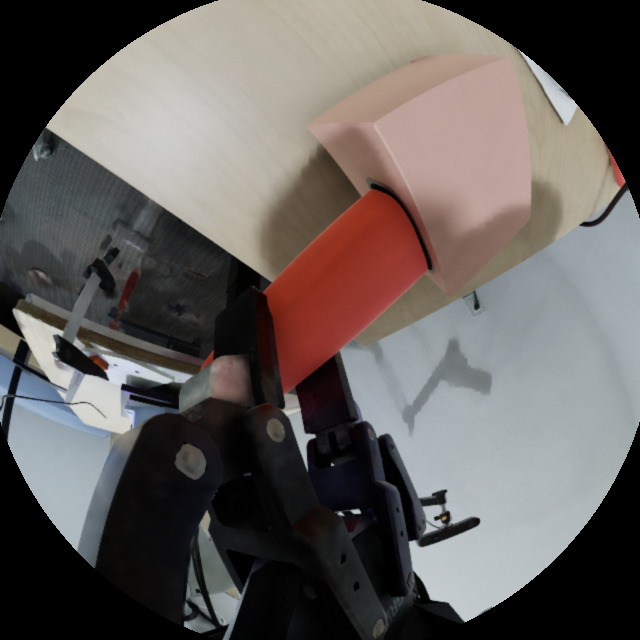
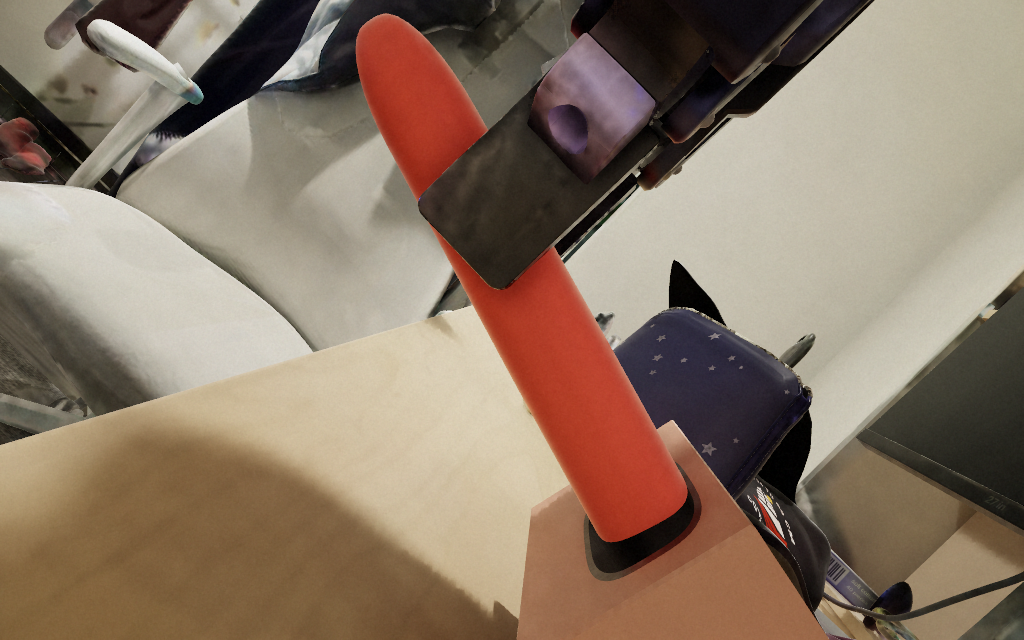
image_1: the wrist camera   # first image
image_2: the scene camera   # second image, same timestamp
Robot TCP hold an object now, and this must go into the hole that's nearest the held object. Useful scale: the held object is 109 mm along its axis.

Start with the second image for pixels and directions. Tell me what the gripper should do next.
Swing the object's back end 4.7° to the left, pivoting on its leading end. Shift the object 0.19 cm to the left and 0.11 cm toward the viewer. Then slide it straight in.
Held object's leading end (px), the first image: [402, 233]
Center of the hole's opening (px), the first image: [404, 230]
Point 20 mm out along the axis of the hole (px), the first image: [365, 264]
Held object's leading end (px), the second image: [637, 495]
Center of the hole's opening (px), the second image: [636, 511]
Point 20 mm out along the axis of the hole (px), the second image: [581, 429]
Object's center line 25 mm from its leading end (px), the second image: [577, 387]
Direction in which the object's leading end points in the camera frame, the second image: [0.48, 0.88, 0.00]
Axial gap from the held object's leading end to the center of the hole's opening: 0.23 cm
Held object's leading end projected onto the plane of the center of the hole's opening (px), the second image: [643, 504]
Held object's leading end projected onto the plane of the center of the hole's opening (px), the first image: [406, 230]
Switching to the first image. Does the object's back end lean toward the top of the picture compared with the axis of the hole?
No
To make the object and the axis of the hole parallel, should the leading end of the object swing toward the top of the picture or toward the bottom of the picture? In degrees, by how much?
1.9° down
